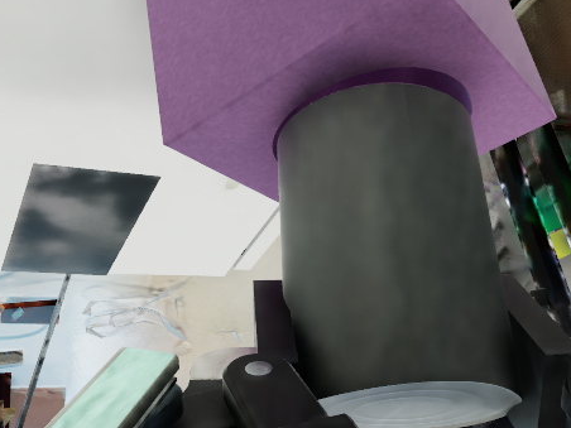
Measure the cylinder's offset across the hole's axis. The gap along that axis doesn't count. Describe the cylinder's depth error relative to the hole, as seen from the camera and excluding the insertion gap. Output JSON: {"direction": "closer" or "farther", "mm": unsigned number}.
{"direction": "closer", "mm": 6}
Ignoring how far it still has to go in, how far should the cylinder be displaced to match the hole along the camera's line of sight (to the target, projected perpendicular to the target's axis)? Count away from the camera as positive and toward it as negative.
+6 mm
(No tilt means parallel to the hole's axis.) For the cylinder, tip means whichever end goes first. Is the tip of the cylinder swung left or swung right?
It's swung right.
